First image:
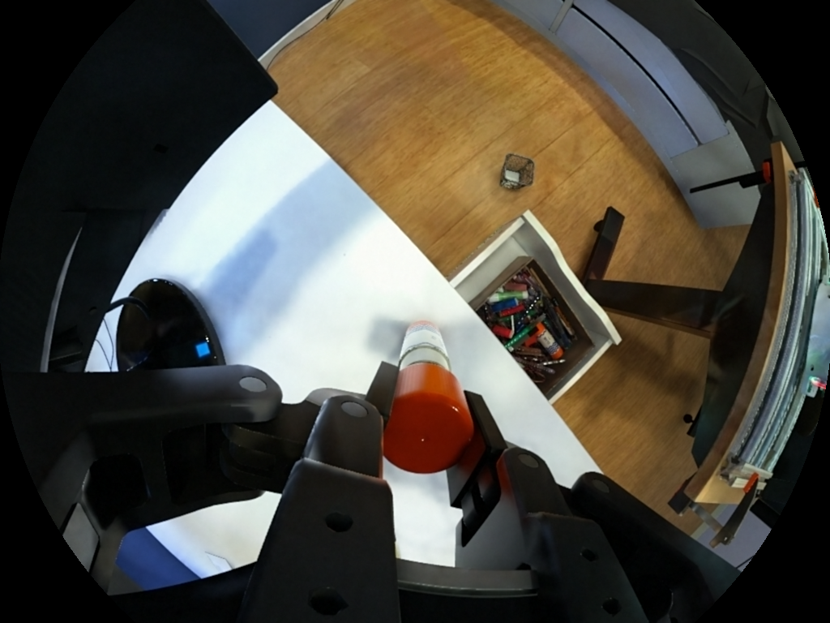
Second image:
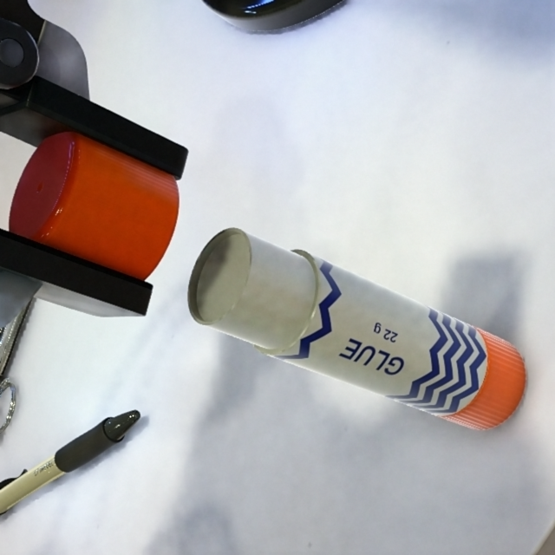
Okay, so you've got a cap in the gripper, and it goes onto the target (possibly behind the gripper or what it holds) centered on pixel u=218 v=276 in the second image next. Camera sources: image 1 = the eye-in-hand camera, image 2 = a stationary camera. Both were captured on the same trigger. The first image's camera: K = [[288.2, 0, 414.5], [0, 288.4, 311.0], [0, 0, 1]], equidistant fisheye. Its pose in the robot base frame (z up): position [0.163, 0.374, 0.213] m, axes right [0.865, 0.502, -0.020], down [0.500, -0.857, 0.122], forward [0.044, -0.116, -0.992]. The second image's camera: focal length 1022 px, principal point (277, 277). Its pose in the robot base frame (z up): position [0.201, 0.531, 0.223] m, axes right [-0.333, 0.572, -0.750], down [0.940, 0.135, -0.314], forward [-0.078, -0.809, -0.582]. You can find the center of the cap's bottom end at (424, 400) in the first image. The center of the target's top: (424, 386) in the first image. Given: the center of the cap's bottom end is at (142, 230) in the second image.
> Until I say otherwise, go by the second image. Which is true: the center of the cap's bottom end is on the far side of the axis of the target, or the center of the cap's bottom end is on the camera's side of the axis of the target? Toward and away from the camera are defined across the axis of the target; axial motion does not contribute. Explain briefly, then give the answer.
The second image: leading end at (142, 230), target at (218, 276)
The first image: leading end at (424, 400), target at (424, 386)
Let g be the gap along the axis, d the offset away from the second image's camera, and s the offset downward in the second image
s ≈ -3.0 mm
In the second image it looks 18.5 mm out along the axis: 0.84 g + 0.54 d = 18.5
In the first image it looks -0.4 mm across the axis (right is positive): -0.6 d + 0.8 s = -0.4
Solving: g = 24.2 mm, d = -3.3 mm
So: camera's side
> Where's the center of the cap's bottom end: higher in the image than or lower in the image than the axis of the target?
higher
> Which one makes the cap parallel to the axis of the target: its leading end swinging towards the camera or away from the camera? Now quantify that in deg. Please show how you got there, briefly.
If it were straight, the cap would be seen about 62° from end-on
It's seen about 63° from end-on
Its back end leans 63 - 62 = 1° away from the camera, so its leading end points towards the camera
So: away, 1°
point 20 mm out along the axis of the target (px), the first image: (425, 406)
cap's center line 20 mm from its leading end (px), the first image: (424, 430)
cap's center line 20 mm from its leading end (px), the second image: (59, 196)
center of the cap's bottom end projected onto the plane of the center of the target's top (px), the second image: (230, 266)
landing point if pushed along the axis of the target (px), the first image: (423, 376)
